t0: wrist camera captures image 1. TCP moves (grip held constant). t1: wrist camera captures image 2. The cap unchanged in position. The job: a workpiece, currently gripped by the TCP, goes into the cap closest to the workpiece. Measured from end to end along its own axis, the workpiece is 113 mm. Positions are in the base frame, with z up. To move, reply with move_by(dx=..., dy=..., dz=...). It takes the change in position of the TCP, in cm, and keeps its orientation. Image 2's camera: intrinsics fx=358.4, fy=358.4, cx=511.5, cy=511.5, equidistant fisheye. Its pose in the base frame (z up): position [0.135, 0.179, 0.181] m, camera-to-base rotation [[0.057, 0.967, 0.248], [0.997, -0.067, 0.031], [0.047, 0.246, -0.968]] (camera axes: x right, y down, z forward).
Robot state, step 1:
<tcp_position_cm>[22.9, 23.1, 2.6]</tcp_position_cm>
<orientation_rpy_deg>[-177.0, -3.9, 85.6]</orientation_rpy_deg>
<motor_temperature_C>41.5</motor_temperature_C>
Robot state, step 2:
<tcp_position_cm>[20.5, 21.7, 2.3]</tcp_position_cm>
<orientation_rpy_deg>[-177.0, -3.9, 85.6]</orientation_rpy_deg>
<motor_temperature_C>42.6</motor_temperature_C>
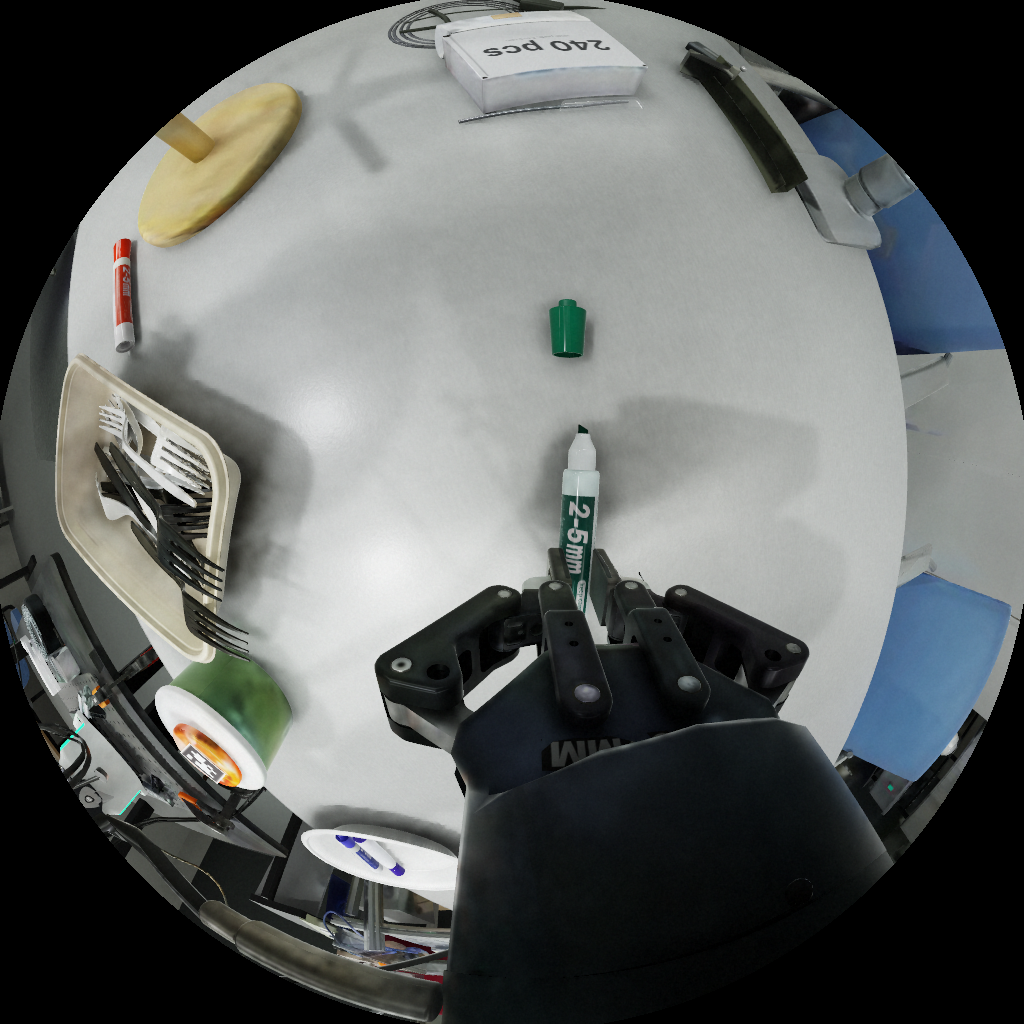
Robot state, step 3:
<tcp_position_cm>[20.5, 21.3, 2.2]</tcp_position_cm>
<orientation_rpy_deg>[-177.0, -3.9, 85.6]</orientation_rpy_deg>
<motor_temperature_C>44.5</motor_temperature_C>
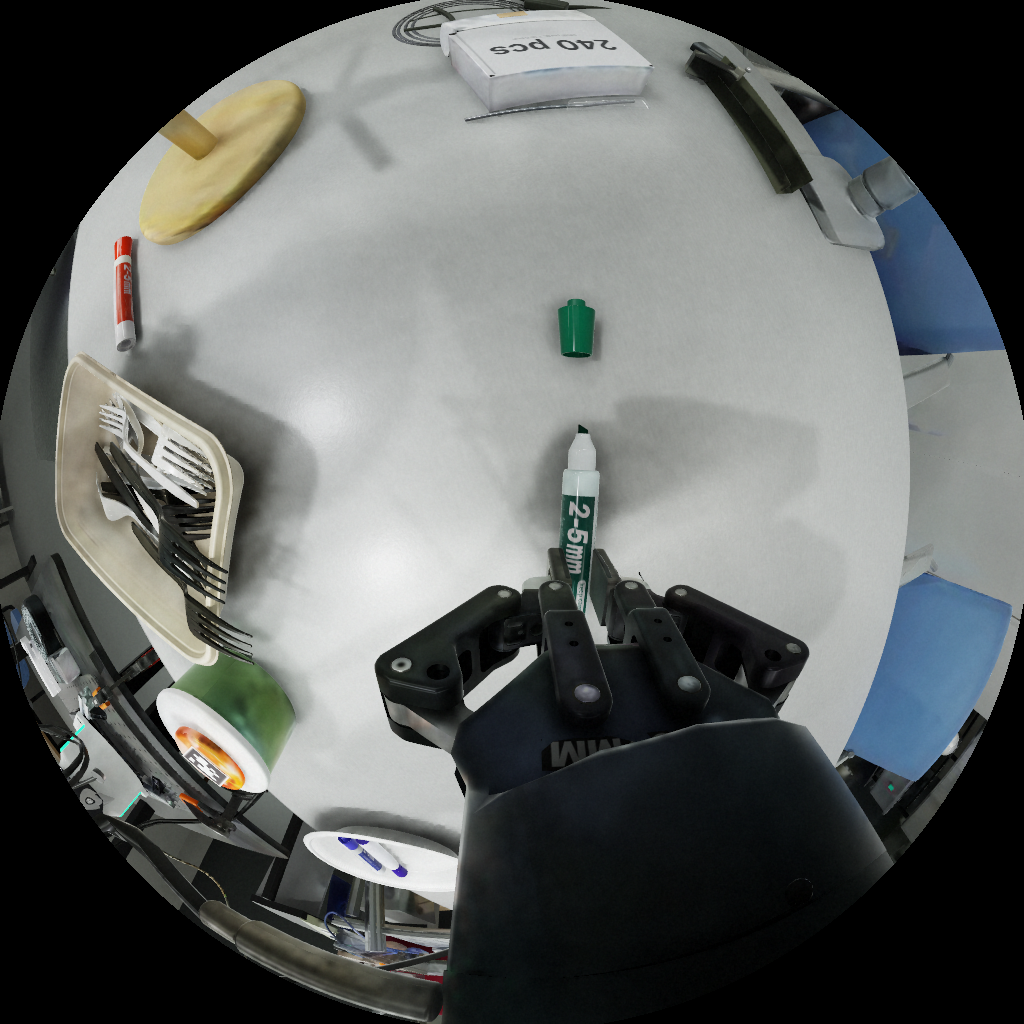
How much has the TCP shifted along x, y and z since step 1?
[-2.4, -1.8, -0.4]
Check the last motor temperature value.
44.5 C
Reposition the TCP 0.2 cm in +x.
move_by(dx=0.2, dy=0.0, dz=0.0)
